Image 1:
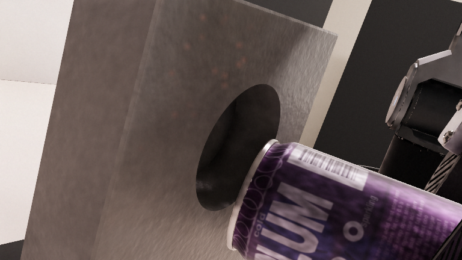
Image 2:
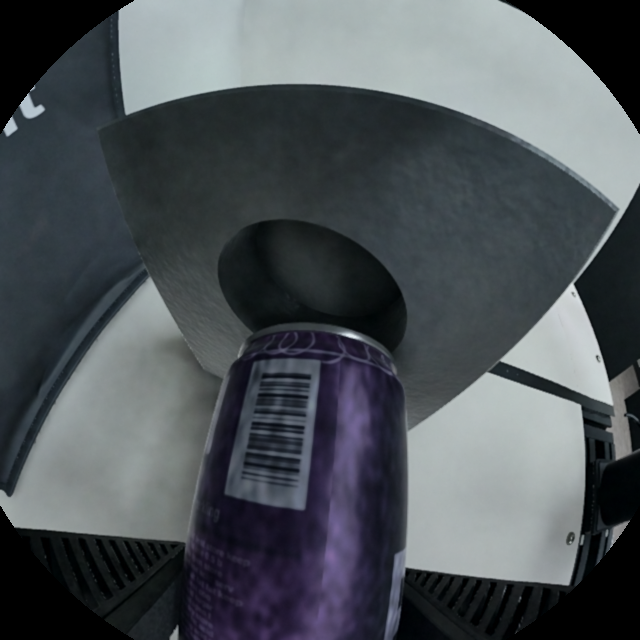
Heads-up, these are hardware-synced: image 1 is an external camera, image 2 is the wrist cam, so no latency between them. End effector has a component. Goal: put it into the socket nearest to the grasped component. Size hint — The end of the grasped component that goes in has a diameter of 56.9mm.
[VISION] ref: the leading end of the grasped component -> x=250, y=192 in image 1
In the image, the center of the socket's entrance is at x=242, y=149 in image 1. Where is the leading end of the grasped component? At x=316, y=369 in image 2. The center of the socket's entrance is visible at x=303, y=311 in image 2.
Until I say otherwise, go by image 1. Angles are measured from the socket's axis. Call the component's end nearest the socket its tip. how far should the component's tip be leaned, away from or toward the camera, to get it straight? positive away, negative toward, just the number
+12°
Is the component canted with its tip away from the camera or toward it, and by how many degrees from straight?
Tip toward the camera, 12°
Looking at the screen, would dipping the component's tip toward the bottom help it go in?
No
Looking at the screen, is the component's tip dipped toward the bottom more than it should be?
Yes
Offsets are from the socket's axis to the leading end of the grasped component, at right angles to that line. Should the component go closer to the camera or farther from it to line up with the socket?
Closer
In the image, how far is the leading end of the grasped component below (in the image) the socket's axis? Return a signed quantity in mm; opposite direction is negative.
15.0
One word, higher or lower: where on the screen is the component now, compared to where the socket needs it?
lower
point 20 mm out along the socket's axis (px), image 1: x=280, y=169
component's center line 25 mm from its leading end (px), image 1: x=302, y=214
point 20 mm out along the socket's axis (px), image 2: x=276, y=367
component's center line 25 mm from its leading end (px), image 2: x=308, y=442
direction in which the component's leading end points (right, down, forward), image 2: [0.09, -0.76, 0.64]
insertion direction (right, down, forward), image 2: [0.32, -0.73, 0.60]
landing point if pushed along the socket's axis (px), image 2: x=323, y=352
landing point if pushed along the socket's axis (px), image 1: x=238, y=185
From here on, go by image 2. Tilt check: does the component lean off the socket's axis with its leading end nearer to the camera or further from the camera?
further
